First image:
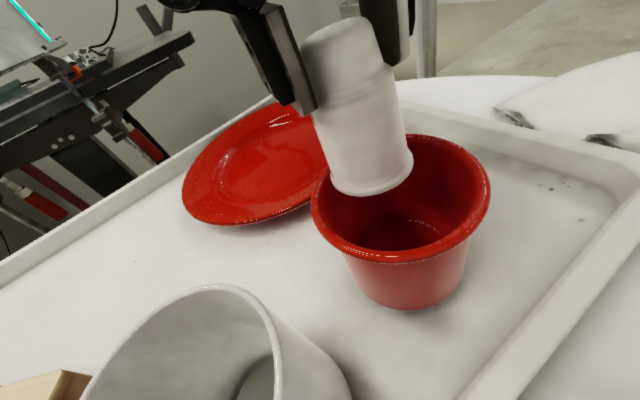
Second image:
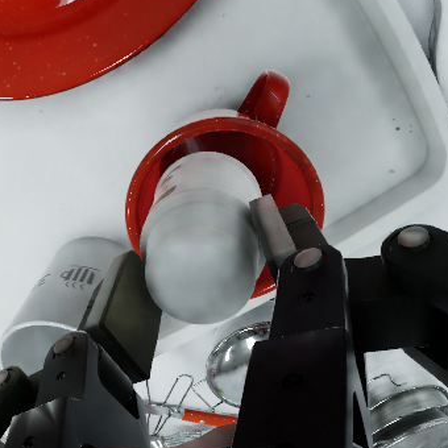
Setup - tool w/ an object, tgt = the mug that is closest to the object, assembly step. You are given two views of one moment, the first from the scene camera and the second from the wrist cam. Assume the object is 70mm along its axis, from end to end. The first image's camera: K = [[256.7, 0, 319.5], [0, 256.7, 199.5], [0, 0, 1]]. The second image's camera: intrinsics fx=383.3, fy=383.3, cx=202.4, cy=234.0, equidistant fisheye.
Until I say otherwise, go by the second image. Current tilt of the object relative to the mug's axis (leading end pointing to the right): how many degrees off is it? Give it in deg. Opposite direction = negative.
2
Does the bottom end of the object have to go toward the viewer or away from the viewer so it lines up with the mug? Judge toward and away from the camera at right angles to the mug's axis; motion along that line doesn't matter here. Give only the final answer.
Away
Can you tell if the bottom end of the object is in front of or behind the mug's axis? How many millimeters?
In front, 10.7 mm
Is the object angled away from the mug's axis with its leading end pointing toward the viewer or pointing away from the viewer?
Away
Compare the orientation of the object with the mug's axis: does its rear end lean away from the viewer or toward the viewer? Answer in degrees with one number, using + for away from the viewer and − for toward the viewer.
-4
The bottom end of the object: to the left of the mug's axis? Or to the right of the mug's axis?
Left
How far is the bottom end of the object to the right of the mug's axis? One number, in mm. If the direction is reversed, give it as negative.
-7.3
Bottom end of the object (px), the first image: [370, 168]
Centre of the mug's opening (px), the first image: [390, 184]
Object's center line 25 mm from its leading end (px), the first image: [359, 129]
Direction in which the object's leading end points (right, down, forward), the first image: [0.34, 0.70, 0.63]
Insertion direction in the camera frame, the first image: [0.31, 0.66, 0.68]
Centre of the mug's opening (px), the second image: [226, 221]
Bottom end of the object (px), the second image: [208, 203]
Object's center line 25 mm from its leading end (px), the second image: [206, 224]
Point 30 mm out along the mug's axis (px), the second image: [229, 252]
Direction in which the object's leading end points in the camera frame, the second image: [0.04, -0.37, 0.93]
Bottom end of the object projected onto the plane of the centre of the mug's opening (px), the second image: [208, 199]
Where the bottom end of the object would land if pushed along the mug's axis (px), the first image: [372, 175]
